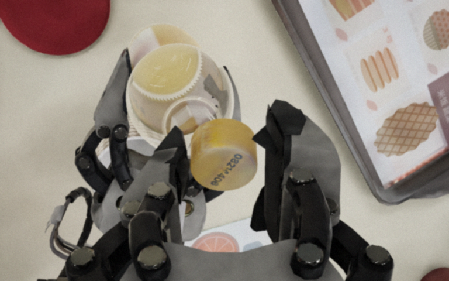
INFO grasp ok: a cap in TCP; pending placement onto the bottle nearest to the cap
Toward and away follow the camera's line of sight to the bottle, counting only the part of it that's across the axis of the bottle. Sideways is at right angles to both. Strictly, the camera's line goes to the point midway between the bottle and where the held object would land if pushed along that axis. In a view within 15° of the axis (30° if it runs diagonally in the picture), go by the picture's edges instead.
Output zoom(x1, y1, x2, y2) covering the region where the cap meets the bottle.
zoom(140, 70, 300, 230)
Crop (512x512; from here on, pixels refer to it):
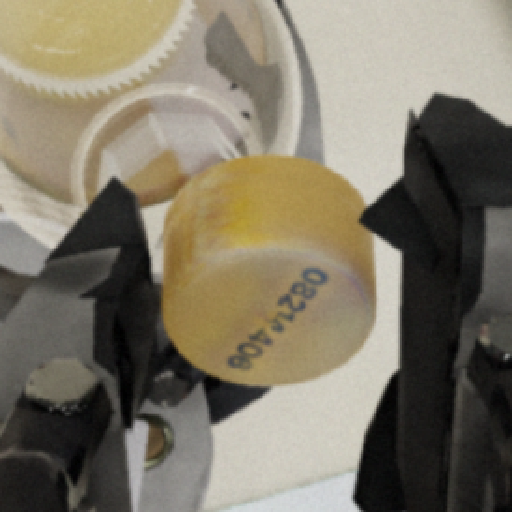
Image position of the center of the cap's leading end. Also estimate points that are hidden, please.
(267, 230)
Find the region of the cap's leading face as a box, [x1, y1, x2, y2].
[163, 152, 372, 302]
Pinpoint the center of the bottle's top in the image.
(184, 215)
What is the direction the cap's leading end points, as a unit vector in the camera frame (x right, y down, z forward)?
[-0.01, -0.69, 0.72]
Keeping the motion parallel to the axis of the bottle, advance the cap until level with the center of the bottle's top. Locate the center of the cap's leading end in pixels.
(248, 198)
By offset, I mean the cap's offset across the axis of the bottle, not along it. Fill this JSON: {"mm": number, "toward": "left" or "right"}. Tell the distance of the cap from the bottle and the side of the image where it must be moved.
{"mm": 9.5, "toward": "left"}
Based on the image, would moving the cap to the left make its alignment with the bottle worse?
No
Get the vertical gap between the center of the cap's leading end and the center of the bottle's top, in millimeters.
12.6 mm
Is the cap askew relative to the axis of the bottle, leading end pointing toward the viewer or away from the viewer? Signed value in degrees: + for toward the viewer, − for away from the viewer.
+15
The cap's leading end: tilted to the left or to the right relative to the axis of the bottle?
right
